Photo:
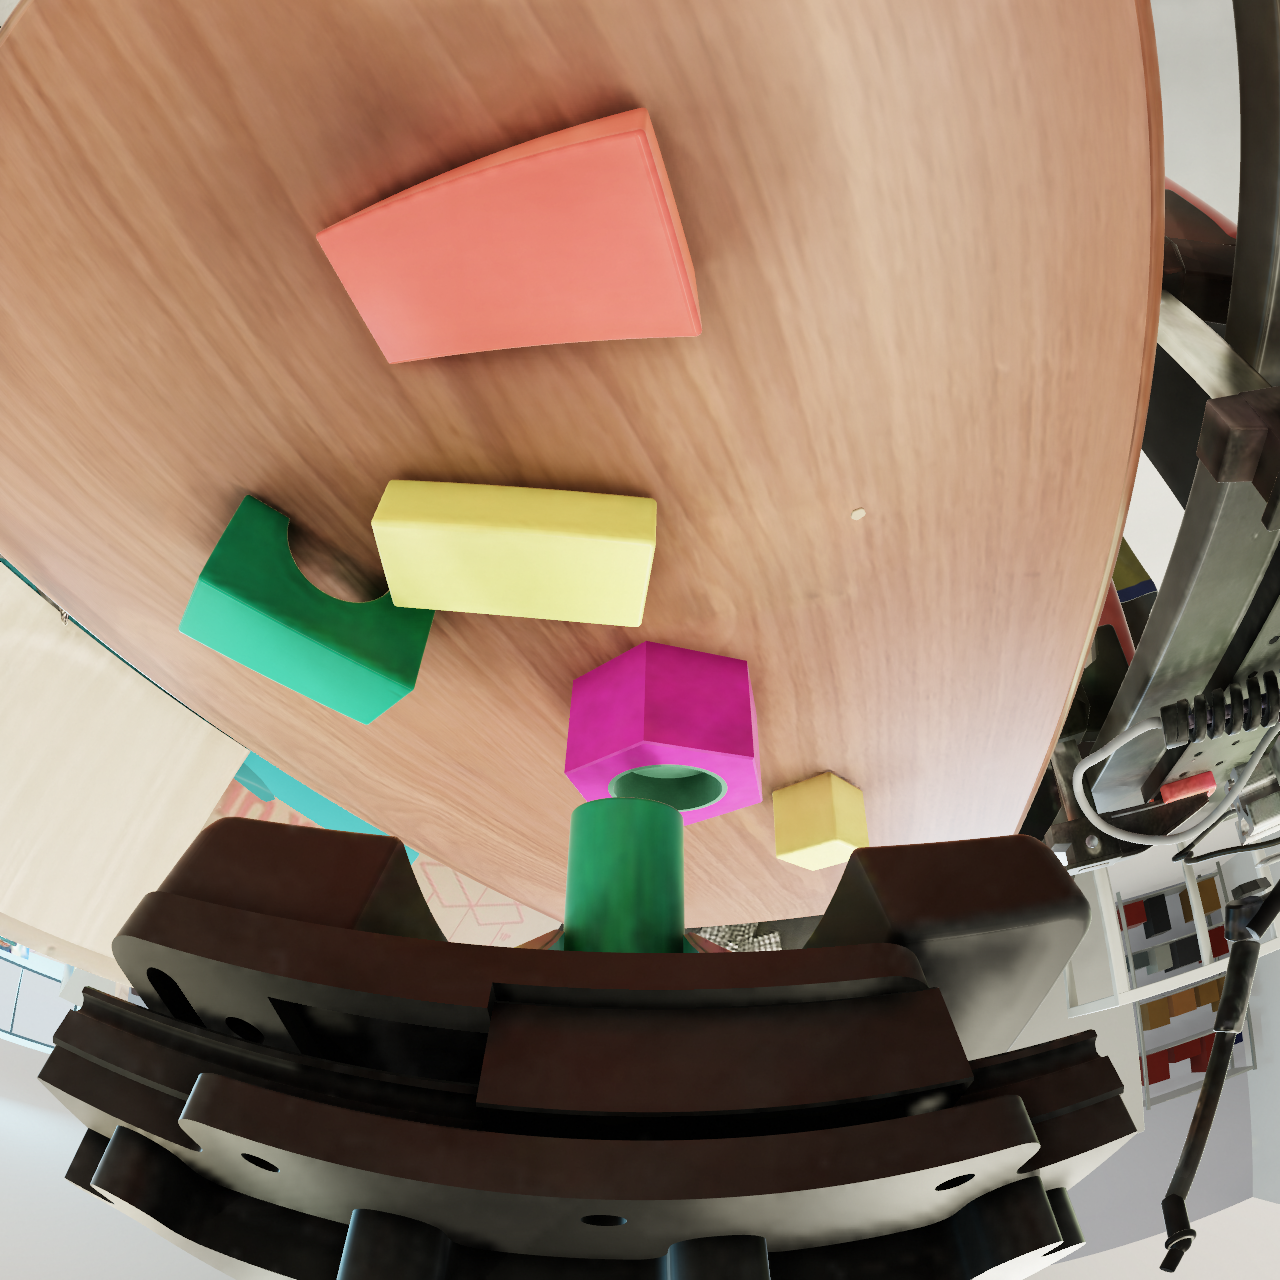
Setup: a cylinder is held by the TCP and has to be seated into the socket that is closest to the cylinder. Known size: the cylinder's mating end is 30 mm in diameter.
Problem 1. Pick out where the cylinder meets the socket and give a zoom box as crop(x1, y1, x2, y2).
crop(460, 600, 830, 970)
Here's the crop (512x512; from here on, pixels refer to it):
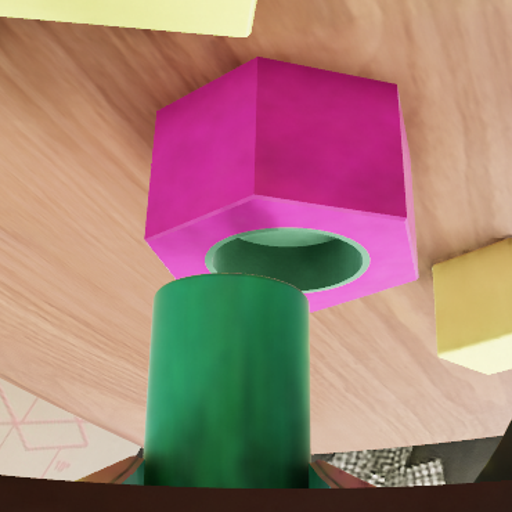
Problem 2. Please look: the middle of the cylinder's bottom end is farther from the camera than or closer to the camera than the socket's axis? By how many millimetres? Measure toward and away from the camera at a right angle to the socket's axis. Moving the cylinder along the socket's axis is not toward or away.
Closer, 14.0 mm
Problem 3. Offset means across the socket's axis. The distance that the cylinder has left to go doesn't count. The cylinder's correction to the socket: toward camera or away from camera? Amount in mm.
Away from camera, 14.0 mm.
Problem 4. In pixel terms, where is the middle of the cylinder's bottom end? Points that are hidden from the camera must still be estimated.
(231, 300)
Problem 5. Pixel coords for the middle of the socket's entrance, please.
(287, 263)
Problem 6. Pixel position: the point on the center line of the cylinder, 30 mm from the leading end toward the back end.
(226, 453)
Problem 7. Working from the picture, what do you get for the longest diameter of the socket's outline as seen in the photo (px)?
151 px
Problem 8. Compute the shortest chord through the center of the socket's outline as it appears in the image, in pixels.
61 px
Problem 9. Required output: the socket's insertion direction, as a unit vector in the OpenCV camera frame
[0.03, -0.80, 0.60]
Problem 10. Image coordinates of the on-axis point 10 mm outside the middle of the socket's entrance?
(287, 307)
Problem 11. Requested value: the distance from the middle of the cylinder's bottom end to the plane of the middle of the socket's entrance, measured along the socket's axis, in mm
14.2 mm
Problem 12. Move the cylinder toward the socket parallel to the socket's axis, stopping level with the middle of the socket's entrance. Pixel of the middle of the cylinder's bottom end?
(233, 234)
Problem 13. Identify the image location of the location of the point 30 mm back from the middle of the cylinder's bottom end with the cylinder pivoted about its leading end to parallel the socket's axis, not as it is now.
(225, 452)
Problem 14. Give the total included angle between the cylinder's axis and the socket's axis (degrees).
1°
